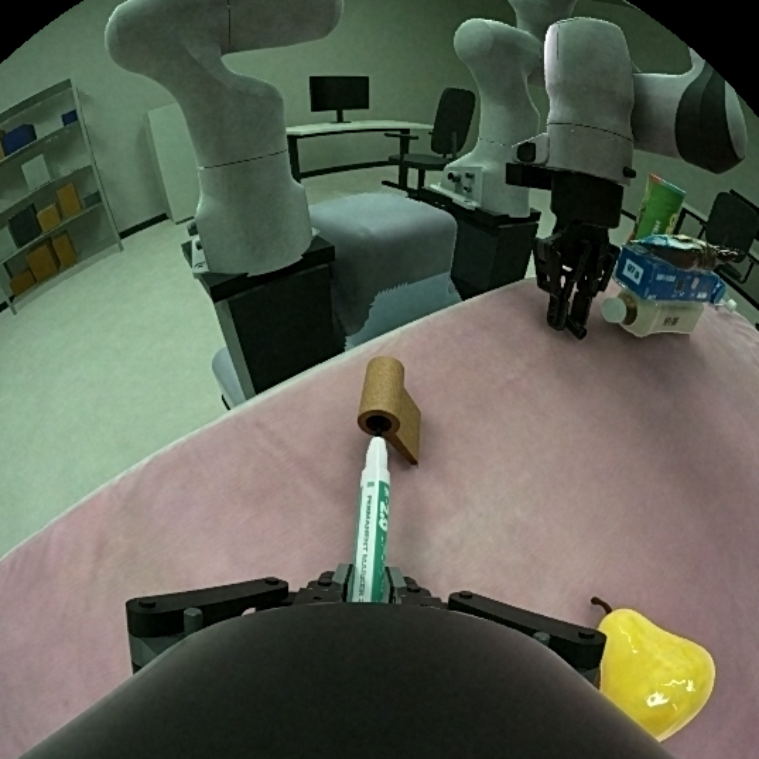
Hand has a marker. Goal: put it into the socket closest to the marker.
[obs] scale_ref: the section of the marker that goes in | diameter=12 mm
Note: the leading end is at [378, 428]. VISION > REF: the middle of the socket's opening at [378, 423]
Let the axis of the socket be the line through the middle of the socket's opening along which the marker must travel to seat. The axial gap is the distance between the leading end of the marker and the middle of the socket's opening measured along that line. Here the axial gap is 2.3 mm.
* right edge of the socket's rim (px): [391, 425]
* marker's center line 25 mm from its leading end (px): [376, 464]
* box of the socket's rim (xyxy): [365, 415, 391, 432]
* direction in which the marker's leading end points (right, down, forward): [0.09, -0.81, 0.58]
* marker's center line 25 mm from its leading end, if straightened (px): [373, 463]
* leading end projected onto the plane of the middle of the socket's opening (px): [379, 425]

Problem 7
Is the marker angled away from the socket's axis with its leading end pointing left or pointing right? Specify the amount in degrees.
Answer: 3° left
